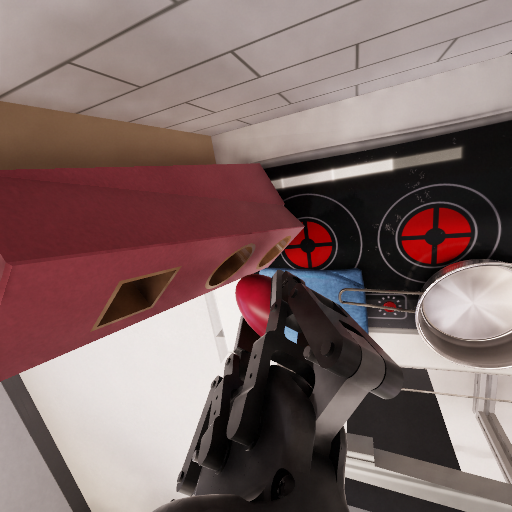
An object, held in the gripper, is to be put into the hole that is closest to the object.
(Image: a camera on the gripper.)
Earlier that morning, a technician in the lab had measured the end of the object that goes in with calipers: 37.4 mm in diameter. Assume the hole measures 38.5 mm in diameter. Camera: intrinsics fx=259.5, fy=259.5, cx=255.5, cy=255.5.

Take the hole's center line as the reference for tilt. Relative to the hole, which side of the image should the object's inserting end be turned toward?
Right

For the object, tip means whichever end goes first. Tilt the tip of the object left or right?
Right

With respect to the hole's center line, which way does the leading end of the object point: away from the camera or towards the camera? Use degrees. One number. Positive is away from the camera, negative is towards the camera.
-7.8

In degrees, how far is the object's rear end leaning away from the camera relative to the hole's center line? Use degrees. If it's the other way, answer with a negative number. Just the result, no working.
7.8

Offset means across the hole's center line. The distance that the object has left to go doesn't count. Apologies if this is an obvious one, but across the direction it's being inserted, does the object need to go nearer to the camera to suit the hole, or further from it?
nearer

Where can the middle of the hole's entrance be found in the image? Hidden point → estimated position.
(231, 266)

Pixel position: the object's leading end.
(239, 280)

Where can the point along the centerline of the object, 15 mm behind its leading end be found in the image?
(255, 293)

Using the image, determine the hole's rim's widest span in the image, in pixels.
56

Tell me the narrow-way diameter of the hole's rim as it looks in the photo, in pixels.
15

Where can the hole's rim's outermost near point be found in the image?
(226, 260)

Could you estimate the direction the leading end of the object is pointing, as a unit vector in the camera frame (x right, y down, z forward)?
[-0.75, -0.66, 0.08]

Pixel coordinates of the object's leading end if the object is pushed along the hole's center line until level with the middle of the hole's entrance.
(232, 271)

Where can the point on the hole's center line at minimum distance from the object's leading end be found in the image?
(239, 275)
